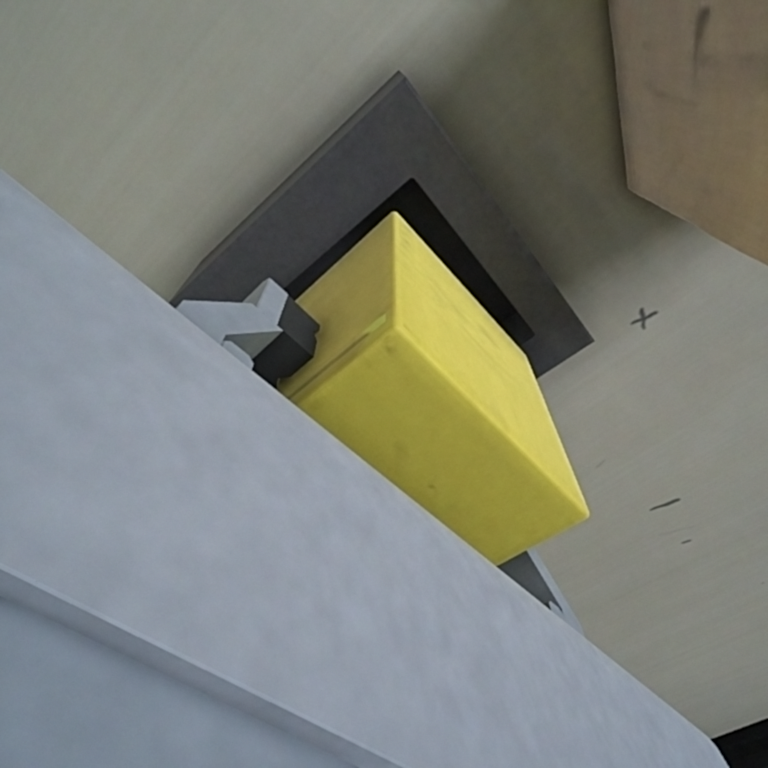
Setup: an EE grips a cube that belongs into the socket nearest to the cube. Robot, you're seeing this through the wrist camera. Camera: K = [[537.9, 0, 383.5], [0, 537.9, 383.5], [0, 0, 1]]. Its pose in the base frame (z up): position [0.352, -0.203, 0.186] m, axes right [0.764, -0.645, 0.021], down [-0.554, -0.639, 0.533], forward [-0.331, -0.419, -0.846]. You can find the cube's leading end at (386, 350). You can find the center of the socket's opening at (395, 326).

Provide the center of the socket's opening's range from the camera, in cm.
16.3 cm
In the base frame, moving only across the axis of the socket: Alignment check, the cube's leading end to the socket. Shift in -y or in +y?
+y
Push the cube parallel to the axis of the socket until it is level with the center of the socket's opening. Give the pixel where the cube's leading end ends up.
(386, 341)
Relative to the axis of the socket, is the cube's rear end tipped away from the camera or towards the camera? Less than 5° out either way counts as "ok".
ok
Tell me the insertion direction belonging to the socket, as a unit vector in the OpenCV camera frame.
[-0.02, -0.53, 0.85]
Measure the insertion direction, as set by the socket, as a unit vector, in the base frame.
[0.00, 0.00, -1.00]
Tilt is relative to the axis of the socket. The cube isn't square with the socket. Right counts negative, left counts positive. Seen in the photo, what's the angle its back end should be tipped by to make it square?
-2°
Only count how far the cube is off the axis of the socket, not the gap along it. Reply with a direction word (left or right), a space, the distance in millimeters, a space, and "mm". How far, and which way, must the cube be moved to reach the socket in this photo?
right 3.3 mm
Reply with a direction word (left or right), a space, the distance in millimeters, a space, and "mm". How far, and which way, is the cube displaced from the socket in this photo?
left 3.3 mm
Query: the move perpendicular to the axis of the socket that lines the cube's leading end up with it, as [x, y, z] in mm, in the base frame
[5.6, 2.1, 0.0]
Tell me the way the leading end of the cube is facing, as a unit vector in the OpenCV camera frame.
[0.01, -0.56, 0.83]
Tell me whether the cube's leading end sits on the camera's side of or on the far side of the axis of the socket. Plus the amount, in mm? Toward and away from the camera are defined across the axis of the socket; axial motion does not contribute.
far side, 5.0 mm
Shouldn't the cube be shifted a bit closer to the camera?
Yes
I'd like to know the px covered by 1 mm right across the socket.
3.3
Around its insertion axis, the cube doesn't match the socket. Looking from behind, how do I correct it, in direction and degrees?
Clockwise by 3°
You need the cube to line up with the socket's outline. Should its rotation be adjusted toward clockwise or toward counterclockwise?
It should be adjusted toward clockwise.
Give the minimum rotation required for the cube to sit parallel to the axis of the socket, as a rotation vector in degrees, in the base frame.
[0, 2, 0]
